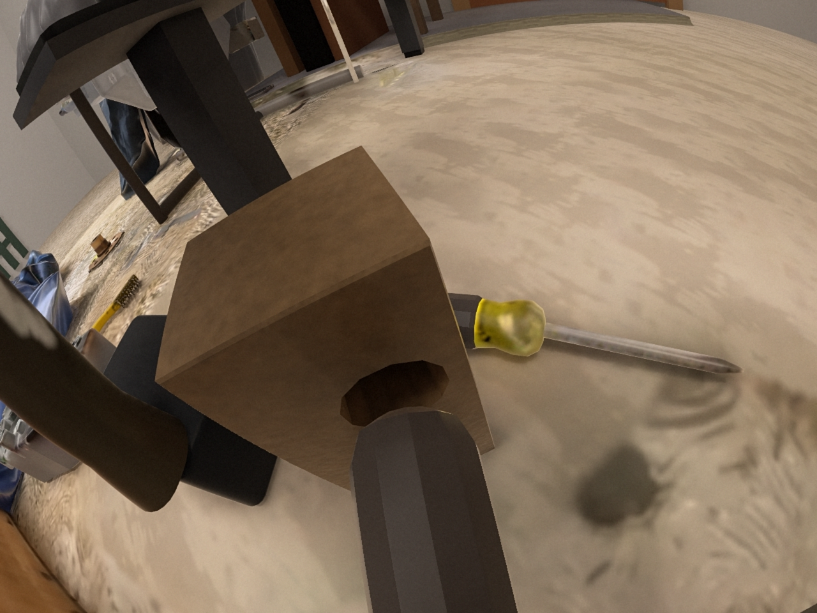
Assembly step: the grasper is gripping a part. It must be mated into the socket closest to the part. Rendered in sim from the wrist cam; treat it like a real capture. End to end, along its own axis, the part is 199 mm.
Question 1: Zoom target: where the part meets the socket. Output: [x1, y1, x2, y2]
[200, 223, 590, 613]
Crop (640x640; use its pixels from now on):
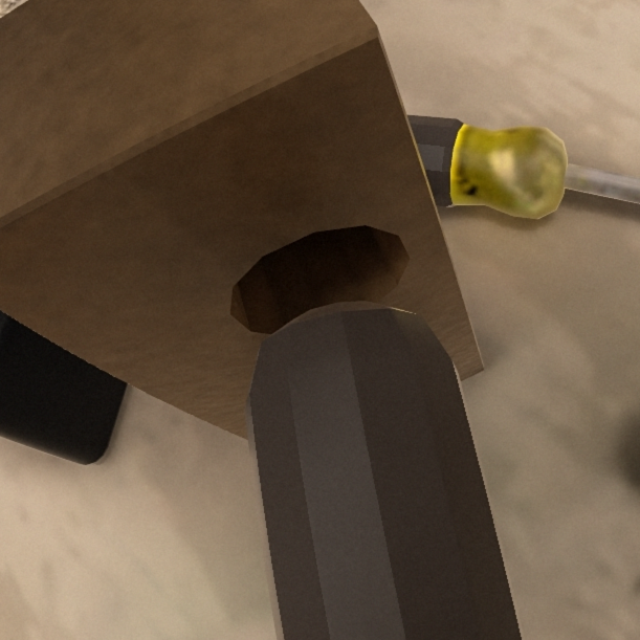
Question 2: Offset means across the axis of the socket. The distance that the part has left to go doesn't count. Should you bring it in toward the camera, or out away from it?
Out away from it
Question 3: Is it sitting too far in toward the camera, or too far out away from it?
Too far in toward the camera
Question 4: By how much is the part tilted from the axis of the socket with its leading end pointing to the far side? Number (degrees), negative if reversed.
-4
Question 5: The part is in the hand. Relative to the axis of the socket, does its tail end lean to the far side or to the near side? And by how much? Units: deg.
4° to the far side
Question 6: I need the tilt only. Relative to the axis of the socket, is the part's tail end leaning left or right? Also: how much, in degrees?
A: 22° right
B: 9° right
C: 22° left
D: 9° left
D
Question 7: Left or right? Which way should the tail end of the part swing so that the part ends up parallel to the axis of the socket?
right
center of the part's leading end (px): (337, 321)
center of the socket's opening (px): (321, 287)
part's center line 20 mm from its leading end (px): (372, 489)
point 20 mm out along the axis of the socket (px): (373, 421)
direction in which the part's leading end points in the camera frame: [-0.18, -0.75, 0.64]
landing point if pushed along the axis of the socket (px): (314, 261)
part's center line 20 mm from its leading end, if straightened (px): (400, 479)
